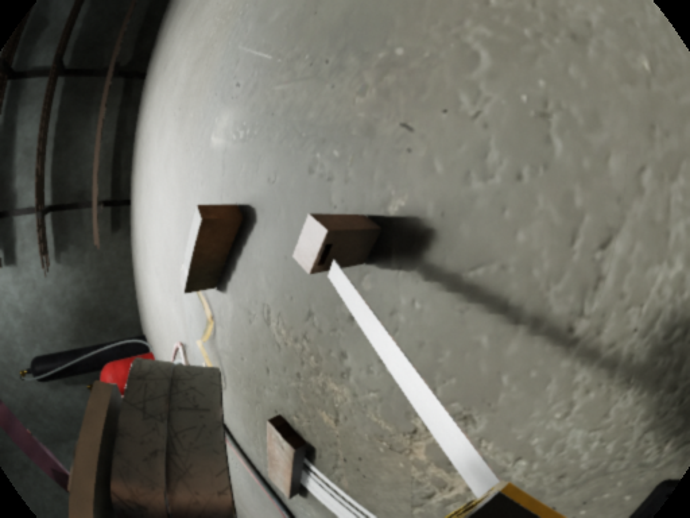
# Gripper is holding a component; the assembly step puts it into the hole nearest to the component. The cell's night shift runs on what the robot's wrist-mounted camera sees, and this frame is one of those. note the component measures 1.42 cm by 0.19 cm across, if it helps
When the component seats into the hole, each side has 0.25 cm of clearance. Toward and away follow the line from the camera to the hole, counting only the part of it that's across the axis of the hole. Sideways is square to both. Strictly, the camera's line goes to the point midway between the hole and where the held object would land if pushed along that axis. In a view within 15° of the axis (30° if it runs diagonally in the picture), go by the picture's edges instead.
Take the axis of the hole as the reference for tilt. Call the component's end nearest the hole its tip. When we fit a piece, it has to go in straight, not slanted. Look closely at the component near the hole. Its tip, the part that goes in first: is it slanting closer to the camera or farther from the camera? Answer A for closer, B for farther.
B
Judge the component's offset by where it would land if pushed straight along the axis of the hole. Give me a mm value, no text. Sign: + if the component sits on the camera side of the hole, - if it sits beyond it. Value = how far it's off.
-5.7
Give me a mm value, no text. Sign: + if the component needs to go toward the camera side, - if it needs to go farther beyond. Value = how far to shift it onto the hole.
5.7
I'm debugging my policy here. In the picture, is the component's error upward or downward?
Downward
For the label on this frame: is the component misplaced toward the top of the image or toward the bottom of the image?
Bottom
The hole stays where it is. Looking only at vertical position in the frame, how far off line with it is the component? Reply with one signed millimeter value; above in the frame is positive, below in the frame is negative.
-3.4 mm
